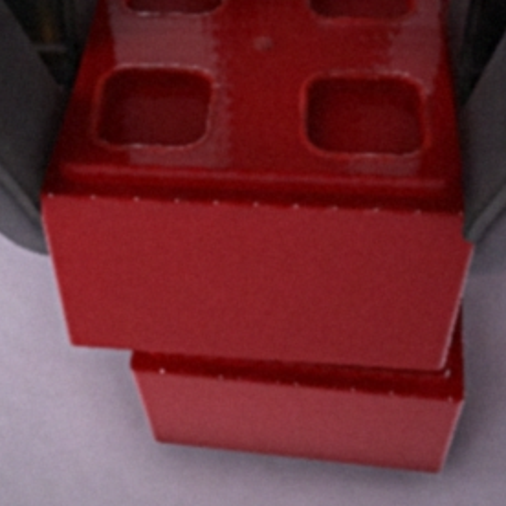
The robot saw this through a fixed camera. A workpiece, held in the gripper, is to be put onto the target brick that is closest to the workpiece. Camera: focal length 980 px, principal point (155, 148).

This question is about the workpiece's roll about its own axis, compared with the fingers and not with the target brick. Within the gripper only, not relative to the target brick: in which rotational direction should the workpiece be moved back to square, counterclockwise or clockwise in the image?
Clockwise
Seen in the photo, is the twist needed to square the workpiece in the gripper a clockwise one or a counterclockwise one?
It's a clockwise twist.
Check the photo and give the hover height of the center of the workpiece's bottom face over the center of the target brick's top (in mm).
6.7 mm
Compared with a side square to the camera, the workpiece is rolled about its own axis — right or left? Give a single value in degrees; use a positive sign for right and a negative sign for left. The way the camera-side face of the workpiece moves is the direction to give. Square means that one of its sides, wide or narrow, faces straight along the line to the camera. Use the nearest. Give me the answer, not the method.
-2
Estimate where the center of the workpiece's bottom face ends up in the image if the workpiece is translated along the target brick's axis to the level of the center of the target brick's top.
(262, 255)
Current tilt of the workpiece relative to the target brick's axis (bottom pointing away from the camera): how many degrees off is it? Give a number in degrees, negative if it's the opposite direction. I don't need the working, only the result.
-8
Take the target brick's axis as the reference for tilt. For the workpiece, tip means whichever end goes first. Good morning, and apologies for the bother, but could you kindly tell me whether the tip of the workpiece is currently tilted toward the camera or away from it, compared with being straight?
Toward
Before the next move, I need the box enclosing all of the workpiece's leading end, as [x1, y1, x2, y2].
[67, 101, 444, 372]
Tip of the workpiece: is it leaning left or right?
Left.
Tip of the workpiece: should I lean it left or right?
Right.
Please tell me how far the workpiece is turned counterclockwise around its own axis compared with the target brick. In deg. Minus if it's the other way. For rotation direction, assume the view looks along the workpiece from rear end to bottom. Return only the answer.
+3
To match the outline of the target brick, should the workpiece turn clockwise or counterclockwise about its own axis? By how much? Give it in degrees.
Clockwise, 3°
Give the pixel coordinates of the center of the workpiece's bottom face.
(259, 218)
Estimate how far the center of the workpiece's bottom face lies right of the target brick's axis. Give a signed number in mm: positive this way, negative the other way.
-4.1
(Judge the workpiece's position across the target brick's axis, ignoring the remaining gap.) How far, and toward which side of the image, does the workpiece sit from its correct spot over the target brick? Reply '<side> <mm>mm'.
left 4.1mm
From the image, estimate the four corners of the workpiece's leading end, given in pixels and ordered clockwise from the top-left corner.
(120, 101), (417, 111), (444, 372), (67, 347)
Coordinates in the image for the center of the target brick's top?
(302, 232)
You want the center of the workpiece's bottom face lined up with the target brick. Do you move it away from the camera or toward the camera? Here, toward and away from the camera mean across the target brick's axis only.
Away
